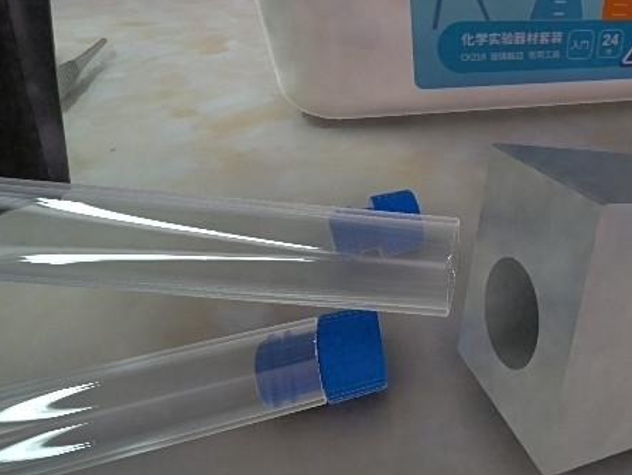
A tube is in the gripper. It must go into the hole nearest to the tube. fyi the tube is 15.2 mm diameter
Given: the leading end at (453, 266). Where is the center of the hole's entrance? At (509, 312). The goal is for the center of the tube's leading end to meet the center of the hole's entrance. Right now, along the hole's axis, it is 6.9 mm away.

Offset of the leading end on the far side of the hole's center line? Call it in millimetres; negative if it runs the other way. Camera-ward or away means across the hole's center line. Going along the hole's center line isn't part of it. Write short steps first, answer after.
Leading end at (453, 266), hole at (509, 312)
Gap along the axis ≈ 6.9 mm
Pushed straight in, it lands at (492, 263)
Its miss has a component of 13.3 px further from the camera
Scale that way ≈ 2.99 px/mm
Offset = 13.3 / 2.99 = 4.4 mm
Answer: +4.4
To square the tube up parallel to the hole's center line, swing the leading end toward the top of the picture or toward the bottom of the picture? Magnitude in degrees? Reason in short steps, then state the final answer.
Leading end at (453, 266)
50 mm back along its center line: (113, 237)
If it were straight, that would be at (2, 296)
The difference has a component of 69.7 px toward the top of the picture
At about 8.07 px/mm, that's 69.7 / 8.07 = 8.6 mm
Its rear end leans asin(8.6 / 50) = 10° that way, so its leading end points toward the bottom of the picture
Answer: up, 10°
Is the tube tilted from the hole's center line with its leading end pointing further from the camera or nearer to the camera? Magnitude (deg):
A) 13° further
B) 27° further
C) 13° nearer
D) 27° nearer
D
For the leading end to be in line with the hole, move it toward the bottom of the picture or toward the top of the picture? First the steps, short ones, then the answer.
Leading end at (453, 266), hole at (509, 312)
Gap along the axis ≈ 6.9 mm
Pushed straight in, it lands at (492, 263)
Its miss has a component of 49.8 px toward the top of the picture
Scale that way ≈ 6.41 px/mm
Offset = 49.8 / 6.41 = 7.8 mm
Answer: down
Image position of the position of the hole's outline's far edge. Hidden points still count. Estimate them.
(484, 312)
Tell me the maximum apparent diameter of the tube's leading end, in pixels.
99 px
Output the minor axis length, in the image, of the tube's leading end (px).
6 px
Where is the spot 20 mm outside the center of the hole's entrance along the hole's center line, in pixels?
(378, 329)
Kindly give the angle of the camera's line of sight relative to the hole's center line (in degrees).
61°
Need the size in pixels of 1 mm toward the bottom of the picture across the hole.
6.7
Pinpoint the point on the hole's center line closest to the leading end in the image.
(468, 317)
